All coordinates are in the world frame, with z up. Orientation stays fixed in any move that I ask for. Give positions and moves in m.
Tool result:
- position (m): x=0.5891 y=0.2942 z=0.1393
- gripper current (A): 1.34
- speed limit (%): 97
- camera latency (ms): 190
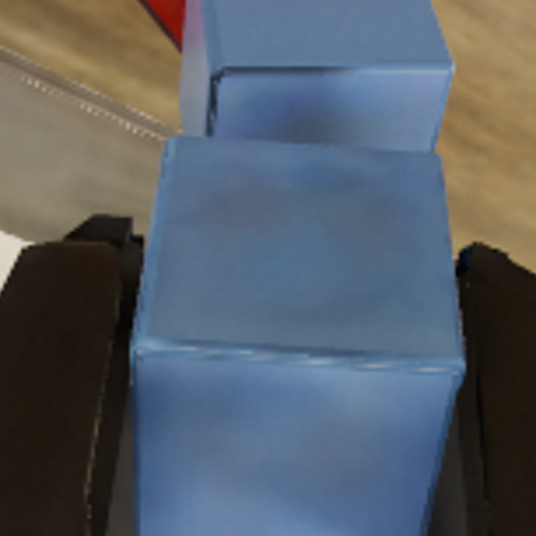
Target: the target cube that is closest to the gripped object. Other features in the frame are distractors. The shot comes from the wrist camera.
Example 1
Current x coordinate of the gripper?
0.5891 m

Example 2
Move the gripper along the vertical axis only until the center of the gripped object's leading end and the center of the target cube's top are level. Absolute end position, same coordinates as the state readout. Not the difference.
x=0.5891 y=0.2942 z=0.1266

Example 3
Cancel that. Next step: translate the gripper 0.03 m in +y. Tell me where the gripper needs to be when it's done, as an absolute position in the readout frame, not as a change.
x=0.5891 y=0.3242 z=0.1393

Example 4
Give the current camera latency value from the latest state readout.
190 ms
